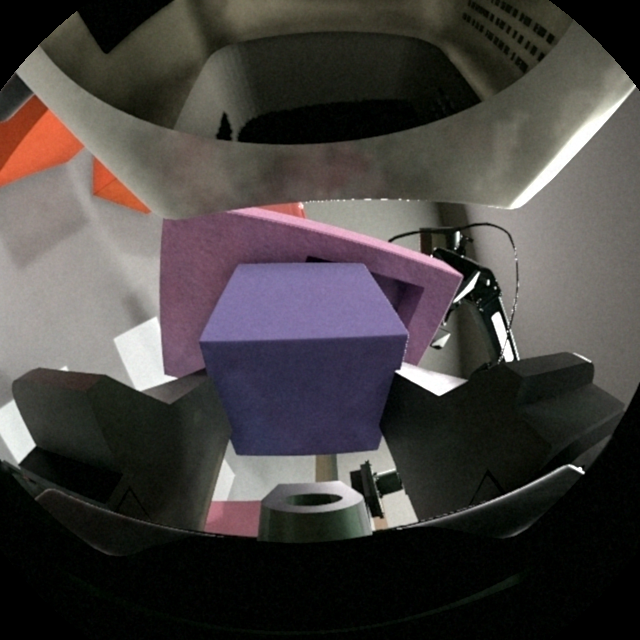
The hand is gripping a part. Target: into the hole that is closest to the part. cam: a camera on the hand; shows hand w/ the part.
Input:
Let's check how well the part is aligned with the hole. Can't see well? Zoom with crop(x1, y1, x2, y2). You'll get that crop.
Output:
crop(160, 160, 510, 510)
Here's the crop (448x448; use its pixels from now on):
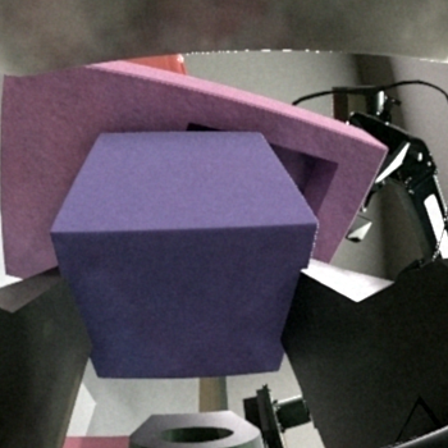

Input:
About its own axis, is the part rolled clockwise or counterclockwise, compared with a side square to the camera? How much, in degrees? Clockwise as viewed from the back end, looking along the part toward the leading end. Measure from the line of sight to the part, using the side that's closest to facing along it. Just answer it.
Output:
Clockwise, 1 degree

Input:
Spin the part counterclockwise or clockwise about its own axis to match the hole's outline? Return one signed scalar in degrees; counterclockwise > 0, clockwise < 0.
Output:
-14

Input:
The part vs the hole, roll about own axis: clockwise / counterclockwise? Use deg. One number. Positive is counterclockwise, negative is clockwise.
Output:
14

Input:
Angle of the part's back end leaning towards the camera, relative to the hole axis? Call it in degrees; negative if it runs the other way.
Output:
0

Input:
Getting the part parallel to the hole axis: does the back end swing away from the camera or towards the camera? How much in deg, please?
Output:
0 degrees

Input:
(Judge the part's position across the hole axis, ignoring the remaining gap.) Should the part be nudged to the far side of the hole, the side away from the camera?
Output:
Yes

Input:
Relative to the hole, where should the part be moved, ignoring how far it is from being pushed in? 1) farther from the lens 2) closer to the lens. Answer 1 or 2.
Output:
1

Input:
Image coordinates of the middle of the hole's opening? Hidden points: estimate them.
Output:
(245, 214)

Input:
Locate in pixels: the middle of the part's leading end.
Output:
(182, 203)

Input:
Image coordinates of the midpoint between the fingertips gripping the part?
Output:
(182, 264)

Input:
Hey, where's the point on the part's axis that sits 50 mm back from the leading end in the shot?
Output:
(186, 294)

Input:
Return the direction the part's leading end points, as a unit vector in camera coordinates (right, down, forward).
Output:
[-0.07, -0.50, 0.86]

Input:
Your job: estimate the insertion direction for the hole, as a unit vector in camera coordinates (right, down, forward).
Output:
[-0.07, -0.50, 0.87]

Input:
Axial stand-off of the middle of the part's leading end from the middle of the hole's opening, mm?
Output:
1.1 mm

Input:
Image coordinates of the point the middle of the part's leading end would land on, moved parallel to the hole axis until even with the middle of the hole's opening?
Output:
(182, 202)

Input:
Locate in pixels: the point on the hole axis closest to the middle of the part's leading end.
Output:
(245, 215)

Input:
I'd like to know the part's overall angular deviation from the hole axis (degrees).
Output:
1 degree
